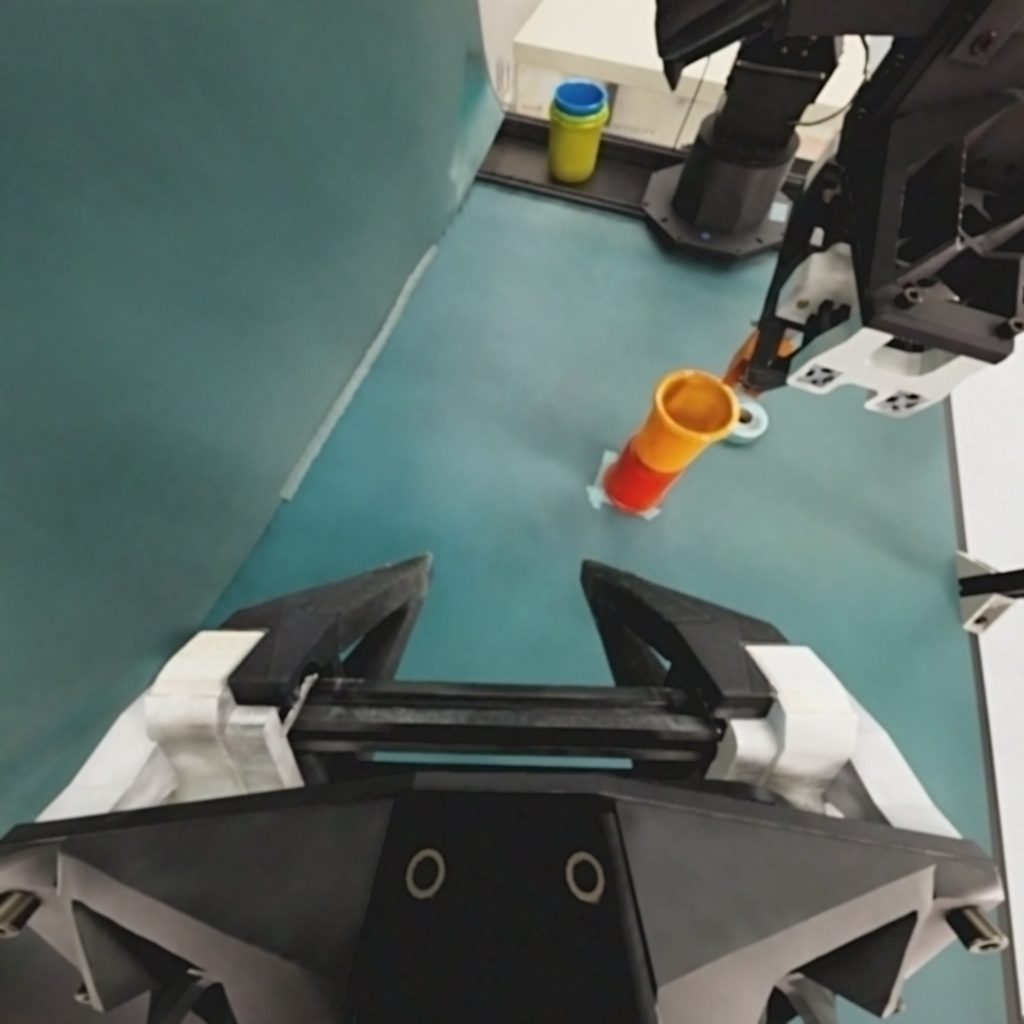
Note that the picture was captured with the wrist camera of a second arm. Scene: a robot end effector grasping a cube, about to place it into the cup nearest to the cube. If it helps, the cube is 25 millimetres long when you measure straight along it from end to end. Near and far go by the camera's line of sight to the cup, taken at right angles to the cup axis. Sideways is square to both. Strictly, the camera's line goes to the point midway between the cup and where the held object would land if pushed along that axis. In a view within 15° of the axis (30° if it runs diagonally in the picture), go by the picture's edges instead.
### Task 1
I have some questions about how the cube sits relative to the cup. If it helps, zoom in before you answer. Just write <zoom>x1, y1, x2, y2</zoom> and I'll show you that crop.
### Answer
<zoom>570, 300, 800, 530</zoom>
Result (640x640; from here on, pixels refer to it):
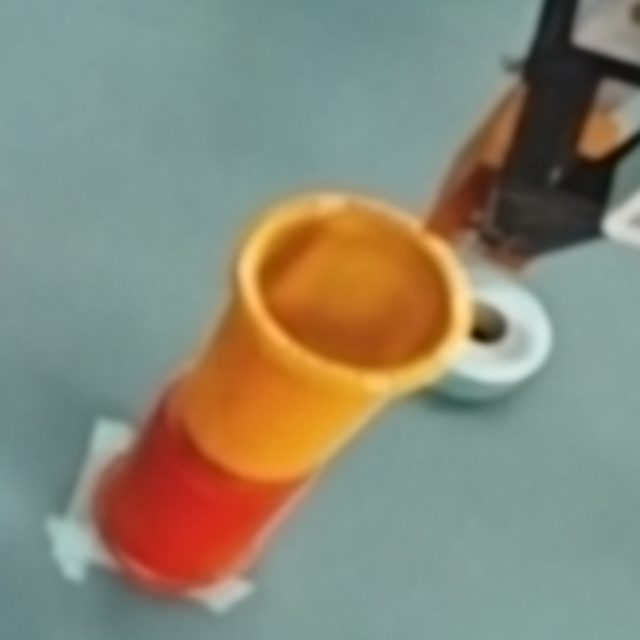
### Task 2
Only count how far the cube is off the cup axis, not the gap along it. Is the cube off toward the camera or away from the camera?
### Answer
away from the camera
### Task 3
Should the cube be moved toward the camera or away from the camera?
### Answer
toward the camera
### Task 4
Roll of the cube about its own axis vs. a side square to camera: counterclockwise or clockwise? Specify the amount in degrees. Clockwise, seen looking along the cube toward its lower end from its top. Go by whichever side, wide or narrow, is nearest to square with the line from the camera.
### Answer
counterclockwise, 15°
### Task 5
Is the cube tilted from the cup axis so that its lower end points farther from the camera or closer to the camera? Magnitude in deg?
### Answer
farther, 4°
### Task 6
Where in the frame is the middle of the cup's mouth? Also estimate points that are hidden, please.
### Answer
(352, 285)
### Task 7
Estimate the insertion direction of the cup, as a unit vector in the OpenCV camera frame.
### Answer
[-0.02, 0.36, 0.93]
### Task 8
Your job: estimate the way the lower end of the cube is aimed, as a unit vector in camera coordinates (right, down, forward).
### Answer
[0.01, 0.29, 0.96]
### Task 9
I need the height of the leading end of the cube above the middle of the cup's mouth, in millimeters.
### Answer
21.4 mm
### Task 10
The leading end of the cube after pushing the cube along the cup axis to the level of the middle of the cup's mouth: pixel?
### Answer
(434, 274)
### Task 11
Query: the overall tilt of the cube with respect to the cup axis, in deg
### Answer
5°
